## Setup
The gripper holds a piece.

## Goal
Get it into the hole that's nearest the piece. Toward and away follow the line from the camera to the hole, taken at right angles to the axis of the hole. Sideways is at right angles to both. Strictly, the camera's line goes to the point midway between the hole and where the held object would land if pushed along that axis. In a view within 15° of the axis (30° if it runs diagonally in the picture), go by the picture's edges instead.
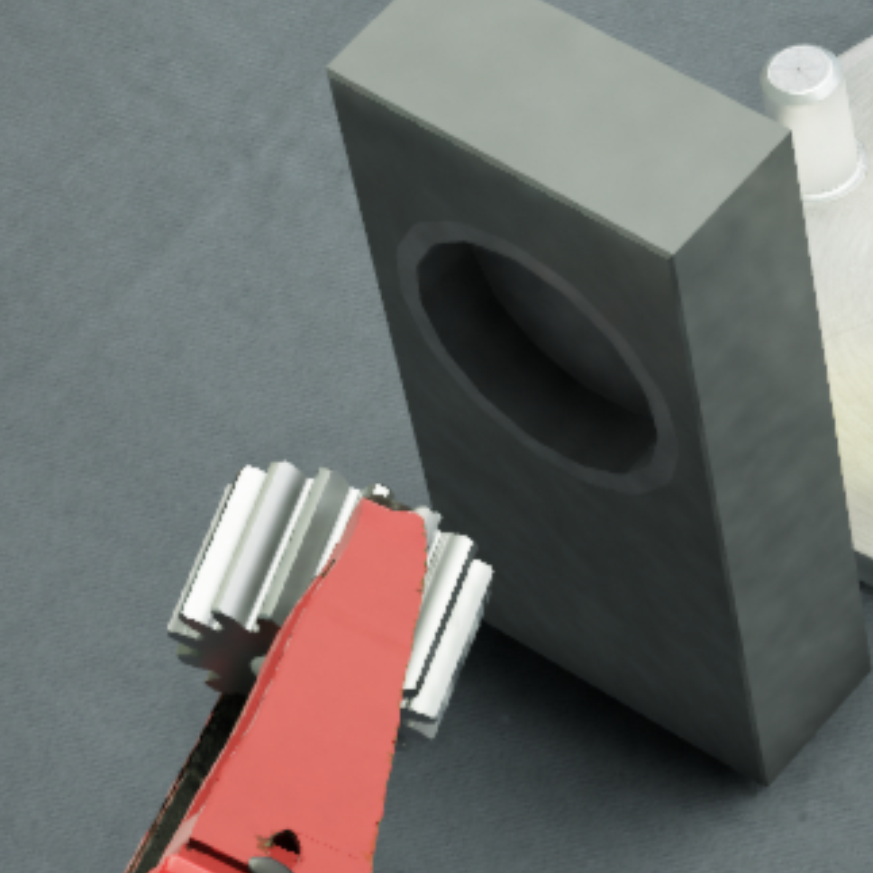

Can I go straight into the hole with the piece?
No. Tilt the piece's rear end 20 degrees left, pivoting on its leading end. Then guide it straight in.
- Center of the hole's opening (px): (535, 358)
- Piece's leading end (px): (362, 533)
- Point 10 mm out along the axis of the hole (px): (494, 402)
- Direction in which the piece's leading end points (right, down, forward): [0.34, -0.84, 0.42]
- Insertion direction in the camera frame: [0.63, -0.65, 0.43]
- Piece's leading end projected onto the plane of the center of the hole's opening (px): (531, 356)
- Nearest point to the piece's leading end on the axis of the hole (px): (366, 536)
